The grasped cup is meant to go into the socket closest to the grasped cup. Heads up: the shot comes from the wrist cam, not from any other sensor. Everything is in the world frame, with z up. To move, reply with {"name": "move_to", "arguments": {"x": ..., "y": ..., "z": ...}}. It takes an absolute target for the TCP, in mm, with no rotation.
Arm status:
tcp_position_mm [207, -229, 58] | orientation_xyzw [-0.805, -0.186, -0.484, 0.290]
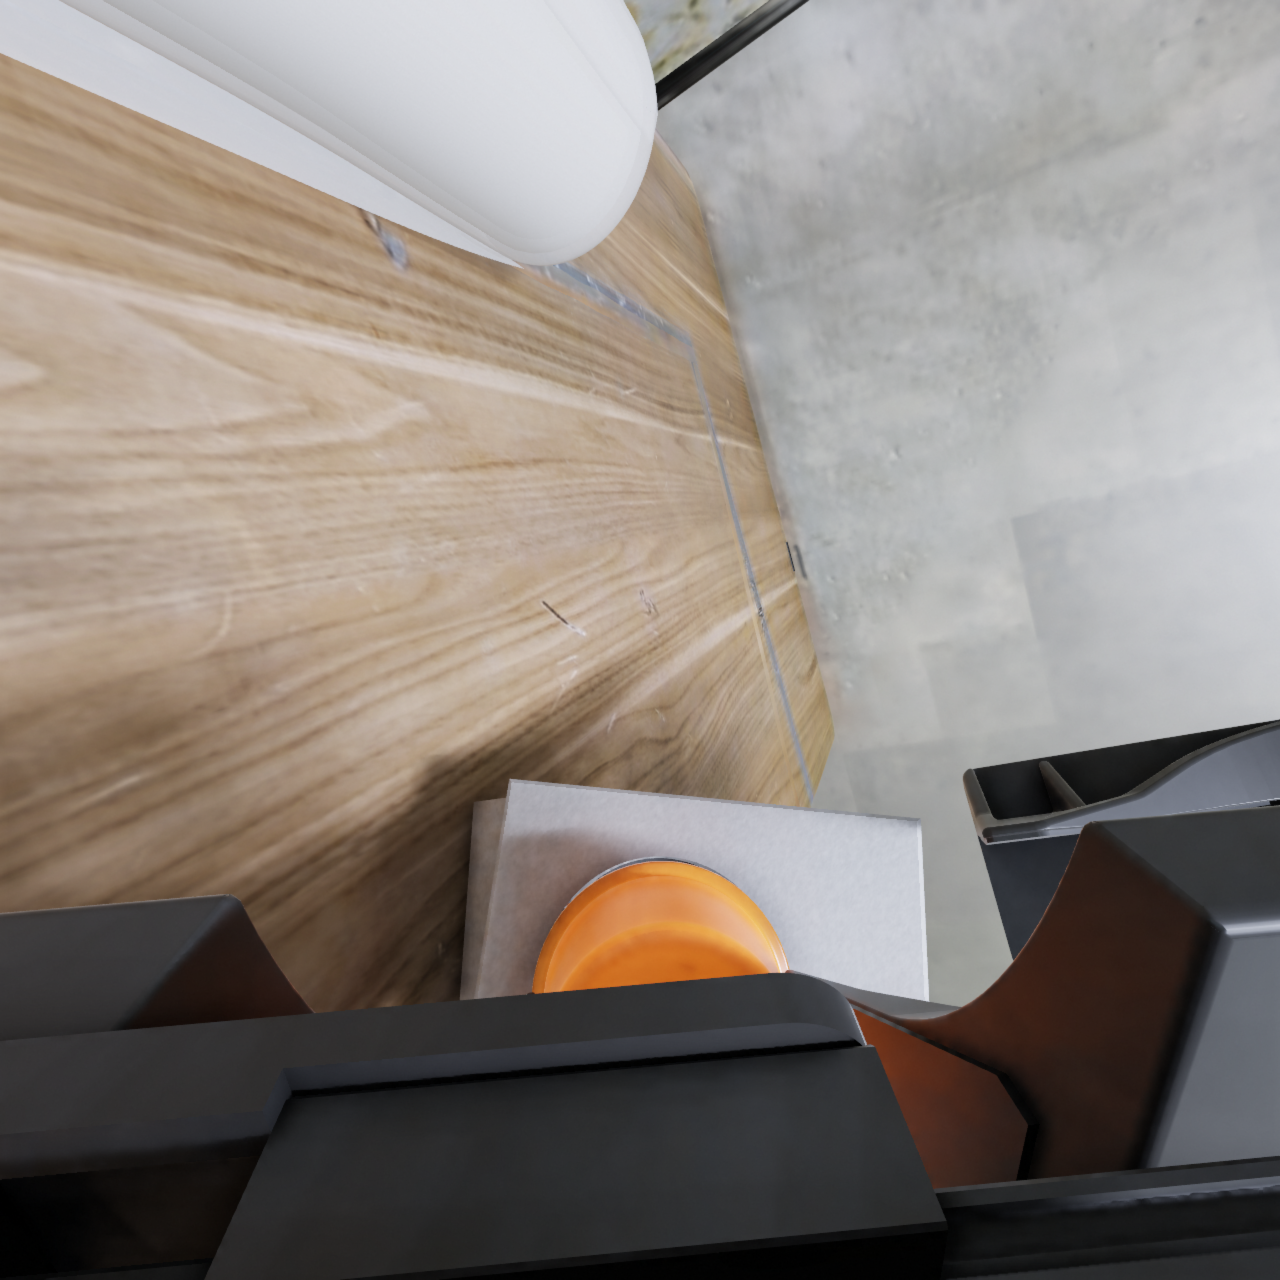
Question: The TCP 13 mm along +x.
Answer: {"name": "move_to", "arguments": {"x": 220, "y": -229, "z": 58}}
